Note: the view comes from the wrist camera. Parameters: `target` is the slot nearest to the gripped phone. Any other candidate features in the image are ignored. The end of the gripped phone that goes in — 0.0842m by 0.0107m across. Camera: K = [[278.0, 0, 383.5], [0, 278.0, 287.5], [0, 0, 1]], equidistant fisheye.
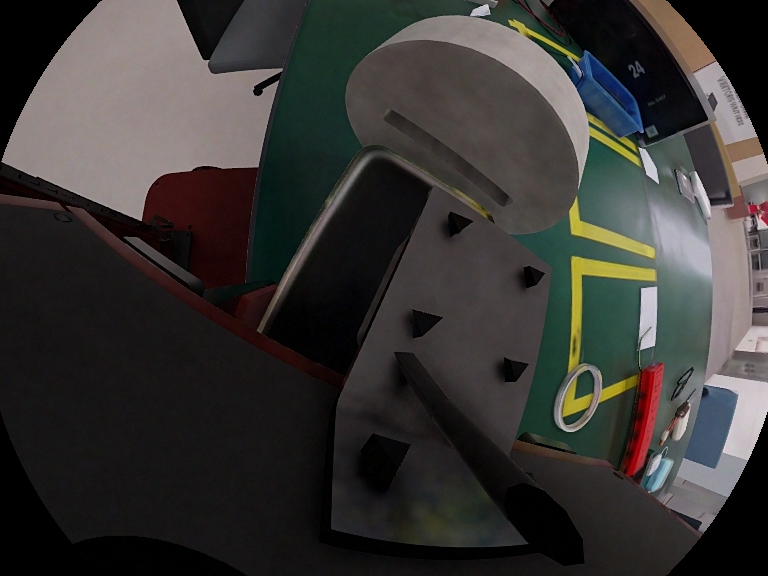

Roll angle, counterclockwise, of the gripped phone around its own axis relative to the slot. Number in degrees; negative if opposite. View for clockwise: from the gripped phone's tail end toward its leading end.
-0.2

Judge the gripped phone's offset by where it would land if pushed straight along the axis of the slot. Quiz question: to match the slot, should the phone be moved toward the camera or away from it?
Toward it
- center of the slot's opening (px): (450, 157)
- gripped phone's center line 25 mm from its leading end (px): (416, 217)
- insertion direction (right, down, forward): [0.53, -0.84, 0.12]
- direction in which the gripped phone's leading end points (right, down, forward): [0.45, -0.89, 0.13]
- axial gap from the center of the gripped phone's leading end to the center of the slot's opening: 16.7 mm
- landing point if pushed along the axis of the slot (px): (449, 159)
